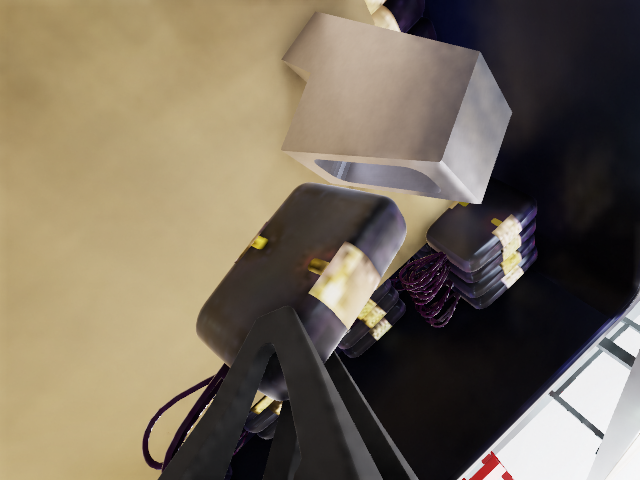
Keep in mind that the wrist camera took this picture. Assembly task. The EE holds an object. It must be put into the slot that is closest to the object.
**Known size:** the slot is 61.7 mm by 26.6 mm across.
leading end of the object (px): [355, 198]
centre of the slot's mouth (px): [372, 175]
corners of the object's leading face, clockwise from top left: [309, 178], [393, 193], [408, 220], [326, 201]
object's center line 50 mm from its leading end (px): [290, 289]
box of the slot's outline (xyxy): [307, 158, 447, 195]
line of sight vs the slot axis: 74°
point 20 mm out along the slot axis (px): [357, 217]
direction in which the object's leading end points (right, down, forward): [0.56, -0.77, 0.30]
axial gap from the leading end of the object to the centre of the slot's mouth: 12.4 mm
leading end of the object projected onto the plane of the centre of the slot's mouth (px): [365, 172]
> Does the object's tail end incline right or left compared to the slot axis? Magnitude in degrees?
left, 14°
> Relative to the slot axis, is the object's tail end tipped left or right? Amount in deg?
left, 14°
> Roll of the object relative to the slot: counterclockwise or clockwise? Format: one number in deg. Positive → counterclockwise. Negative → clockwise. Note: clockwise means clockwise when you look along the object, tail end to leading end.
1
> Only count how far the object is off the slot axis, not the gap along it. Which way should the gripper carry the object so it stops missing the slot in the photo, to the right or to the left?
It should carry it to the right.
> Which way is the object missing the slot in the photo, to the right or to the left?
It's missing it to the left.
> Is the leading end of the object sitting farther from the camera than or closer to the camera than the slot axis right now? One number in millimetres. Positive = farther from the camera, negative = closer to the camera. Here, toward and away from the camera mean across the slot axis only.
-0.5
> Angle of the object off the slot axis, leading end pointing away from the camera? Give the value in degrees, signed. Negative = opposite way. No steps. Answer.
14
